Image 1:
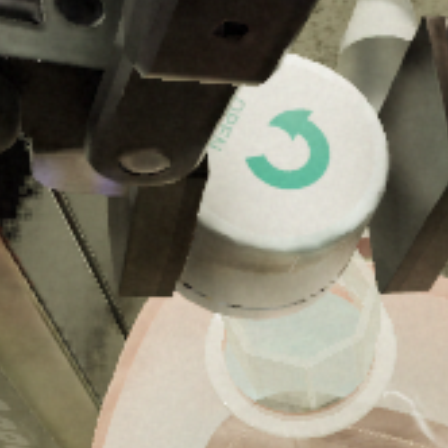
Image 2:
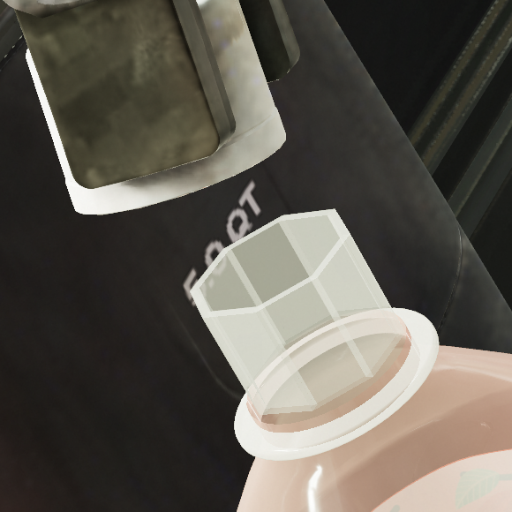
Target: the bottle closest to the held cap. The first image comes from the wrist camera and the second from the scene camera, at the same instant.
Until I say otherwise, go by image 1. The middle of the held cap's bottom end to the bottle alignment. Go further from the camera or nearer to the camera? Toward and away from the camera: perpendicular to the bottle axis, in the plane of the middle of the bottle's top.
Nearer
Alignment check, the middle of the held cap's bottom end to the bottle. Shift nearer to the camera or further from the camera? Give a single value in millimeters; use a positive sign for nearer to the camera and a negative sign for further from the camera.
2.8
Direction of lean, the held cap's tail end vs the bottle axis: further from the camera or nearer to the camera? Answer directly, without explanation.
Nearer
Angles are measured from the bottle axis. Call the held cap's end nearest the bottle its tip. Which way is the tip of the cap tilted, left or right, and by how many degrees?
Left, 14 degrees
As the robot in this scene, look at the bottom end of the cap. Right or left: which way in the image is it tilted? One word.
left
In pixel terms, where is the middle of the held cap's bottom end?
(247, 221)
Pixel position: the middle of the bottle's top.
(299, 293)
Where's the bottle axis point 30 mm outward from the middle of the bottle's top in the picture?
(282, 195)
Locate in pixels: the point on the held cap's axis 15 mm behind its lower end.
(264, 173)
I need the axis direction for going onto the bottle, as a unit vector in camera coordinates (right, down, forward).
[0.23, 0.39, 0.89]
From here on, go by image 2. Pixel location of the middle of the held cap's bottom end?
(180, 173)
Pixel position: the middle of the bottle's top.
(269, 262)
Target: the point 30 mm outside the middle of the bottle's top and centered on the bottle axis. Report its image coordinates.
(169, 88)
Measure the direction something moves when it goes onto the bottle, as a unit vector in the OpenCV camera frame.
[0.43, 0.79, 0.43]
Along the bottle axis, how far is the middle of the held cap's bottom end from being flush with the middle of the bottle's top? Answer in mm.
20.2 mm
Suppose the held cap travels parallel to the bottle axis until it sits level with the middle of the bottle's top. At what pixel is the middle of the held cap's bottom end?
(248, 289)
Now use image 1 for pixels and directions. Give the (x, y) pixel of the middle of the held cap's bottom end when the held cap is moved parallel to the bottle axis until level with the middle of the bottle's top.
(261, 284)
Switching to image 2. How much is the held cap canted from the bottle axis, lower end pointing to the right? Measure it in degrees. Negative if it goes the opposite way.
-11
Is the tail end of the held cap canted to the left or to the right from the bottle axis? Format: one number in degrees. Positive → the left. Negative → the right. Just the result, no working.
-11
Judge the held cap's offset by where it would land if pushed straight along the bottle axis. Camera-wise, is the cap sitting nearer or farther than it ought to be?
nearer
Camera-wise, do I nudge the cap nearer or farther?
farther
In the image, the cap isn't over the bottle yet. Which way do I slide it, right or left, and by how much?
Right, 4.5 mm
